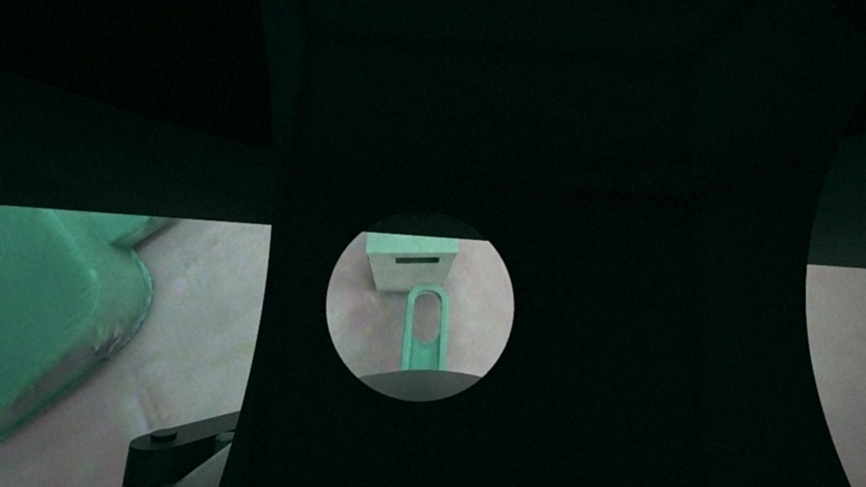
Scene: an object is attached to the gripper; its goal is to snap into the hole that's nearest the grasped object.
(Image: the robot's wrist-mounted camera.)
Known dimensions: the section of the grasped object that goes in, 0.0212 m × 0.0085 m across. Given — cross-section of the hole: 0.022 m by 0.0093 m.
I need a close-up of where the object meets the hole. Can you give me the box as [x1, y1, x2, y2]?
[380, 240, 540, 400]
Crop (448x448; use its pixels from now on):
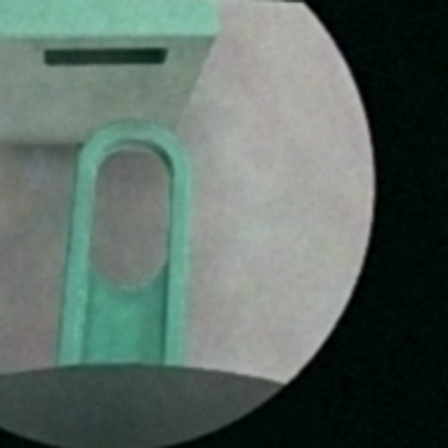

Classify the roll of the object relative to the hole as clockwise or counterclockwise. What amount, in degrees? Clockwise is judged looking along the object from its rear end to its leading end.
Counterclockwise, 2 deg

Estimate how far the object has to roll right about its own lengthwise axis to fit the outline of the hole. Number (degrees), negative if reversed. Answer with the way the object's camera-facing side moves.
2

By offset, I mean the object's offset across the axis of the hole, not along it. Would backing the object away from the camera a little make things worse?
Yes

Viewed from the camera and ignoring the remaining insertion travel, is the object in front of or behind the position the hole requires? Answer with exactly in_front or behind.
behind

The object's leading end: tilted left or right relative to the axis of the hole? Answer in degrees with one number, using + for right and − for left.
6

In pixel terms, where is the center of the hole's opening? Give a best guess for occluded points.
[105, 57]

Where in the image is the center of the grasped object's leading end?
[136, 124]

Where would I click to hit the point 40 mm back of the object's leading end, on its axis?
[120, 354]

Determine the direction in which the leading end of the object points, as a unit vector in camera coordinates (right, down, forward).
[0.06, -0.93, 0.35]

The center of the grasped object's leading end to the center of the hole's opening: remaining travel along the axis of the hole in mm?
10.1 mm

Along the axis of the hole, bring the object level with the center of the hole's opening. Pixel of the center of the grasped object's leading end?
[134, 71]

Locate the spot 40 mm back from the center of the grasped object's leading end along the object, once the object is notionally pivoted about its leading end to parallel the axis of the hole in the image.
[143, 354]
